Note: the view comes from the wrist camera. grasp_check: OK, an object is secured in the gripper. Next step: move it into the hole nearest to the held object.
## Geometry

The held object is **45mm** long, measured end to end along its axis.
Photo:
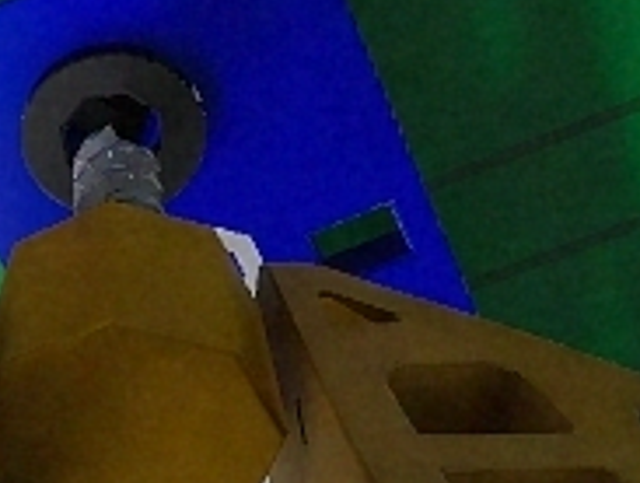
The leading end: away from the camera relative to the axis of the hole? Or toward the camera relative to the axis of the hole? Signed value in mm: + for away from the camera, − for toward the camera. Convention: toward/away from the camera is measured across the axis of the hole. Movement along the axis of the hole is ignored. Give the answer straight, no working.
-0.4

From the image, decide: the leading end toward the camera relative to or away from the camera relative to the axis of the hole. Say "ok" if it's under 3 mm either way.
ok

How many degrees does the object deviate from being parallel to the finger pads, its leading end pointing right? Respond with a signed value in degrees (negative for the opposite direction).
0
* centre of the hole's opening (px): (113, 139)
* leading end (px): (115, 158)
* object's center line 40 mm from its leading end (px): (125, 405)
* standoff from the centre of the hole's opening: 5.6 mm
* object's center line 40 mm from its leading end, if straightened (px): (125, 399)
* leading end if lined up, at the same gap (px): (114, 161)
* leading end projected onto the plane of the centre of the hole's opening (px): (115, 136)
